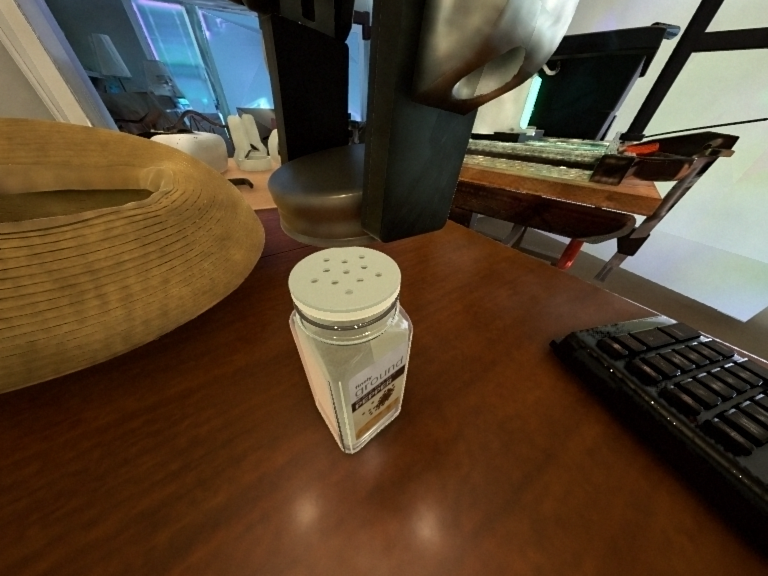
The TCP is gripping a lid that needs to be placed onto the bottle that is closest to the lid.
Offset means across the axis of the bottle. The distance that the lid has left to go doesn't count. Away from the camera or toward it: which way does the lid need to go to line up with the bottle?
toward
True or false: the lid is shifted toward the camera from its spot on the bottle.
False
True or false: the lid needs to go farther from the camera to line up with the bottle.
False
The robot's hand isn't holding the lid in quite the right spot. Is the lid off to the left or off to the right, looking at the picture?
It's off to the right.
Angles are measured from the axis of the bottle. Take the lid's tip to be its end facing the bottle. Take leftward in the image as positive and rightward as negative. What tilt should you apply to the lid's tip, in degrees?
8°
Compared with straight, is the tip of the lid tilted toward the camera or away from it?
The tip is tilted 6° away from the camera.
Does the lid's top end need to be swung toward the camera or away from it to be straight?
The top end needs to be swung away from the camera.
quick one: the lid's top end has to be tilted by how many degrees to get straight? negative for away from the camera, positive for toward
-6°
